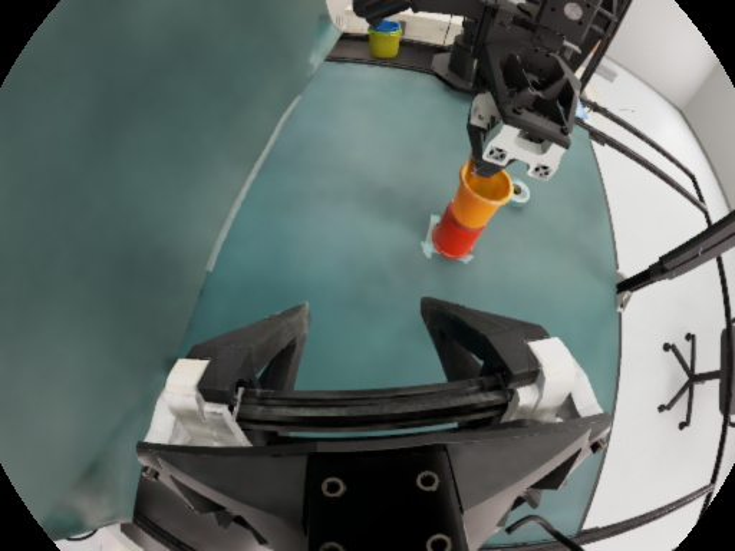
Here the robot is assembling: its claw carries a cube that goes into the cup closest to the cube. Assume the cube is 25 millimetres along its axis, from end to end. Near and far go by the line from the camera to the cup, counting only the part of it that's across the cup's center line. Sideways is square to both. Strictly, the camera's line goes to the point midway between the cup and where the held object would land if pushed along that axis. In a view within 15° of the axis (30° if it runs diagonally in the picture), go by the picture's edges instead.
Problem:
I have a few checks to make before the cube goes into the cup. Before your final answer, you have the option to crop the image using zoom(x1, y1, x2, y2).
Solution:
zoom(420, 110, 570, 260)
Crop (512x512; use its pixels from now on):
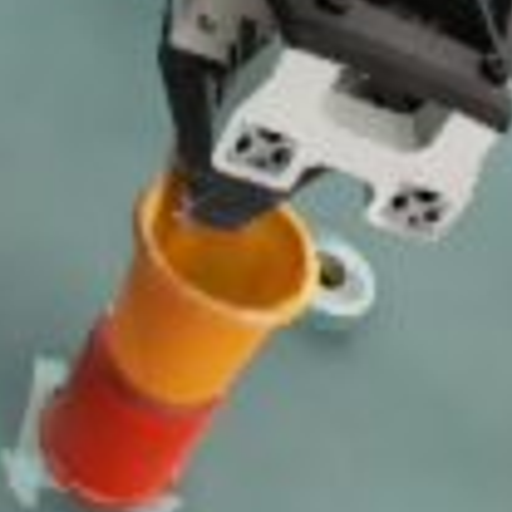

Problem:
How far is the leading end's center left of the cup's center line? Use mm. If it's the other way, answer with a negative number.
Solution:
11.7

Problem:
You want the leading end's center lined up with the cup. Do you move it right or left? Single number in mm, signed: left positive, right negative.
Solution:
-11.7

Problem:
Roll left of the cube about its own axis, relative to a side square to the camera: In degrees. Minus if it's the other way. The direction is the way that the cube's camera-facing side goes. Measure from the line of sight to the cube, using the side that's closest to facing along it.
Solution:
-9
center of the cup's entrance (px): (230, 237)
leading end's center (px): (202, 204)
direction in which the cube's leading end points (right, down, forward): [0.08, 0.36, 0.93]
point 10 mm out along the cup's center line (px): (241, 217)
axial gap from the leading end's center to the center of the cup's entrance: 11.0 mm
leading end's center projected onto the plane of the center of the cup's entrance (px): (190, 228)
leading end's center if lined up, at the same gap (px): (242, 215)
